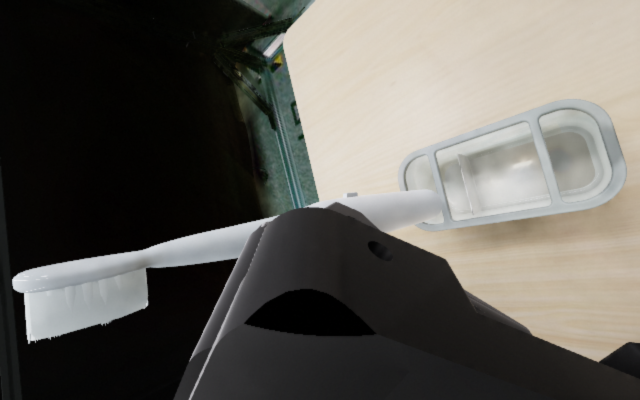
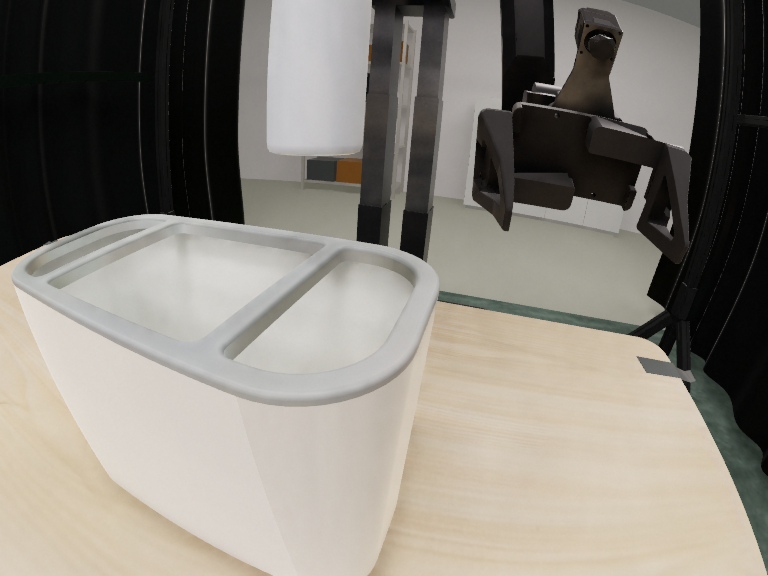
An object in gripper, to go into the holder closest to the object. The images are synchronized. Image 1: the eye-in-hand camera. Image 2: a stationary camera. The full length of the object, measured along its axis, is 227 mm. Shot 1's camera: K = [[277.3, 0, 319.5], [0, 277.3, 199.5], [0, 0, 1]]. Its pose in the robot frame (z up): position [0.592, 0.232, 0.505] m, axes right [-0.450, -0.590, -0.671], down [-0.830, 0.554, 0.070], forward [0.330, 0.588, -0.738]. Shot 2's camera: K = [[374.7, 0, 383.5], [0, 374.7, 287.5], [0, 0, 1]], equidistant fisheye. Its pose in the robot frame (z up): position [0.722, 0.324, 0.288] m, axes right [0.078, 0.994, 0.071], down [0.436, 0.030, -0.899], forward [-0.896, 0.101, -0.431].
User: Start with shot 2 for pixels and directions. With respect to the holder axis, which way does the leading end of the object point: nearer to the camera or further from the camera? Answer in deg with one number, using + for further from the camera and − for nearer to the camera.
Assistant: 0
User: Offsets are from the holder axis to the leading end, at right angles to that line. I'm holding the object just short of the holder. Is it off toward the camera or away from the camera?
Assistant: It's off away from the camera.
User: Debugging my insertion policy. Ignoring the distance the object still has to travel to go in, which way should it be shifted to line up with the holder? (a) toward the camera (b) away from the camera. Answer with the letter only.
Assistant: a
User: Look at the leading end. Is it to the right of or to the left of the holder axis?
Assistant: Left
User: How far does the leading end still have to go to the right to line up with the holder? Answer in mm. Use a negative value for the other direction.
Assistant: 8.9
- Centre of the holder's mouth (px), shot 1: (420, 191)
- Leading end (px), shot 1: (427, 204)
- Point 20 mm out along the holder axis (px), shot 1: (411, 192)
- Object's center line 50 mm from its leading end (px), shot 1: (399, 209)
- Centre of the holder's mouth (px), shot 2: (347, 294)
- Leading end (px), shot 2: (314, 151)
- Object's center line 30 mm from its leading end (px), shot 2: (319, 38)
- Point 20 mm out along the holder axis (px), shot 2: (350, 212)
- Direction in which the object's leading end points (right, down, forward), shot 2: [-0.06, 0.90, 0.44]
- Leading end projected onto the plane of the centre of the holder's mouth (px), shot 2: (312, 264)
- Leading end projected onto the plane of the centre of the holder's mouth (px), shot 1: (440, 201)
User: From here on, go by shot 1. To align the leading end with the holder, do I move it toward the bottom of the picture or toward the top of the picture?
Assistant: Up
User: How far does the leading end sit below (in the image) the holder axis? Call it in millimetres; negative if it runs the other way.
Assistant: 11.9
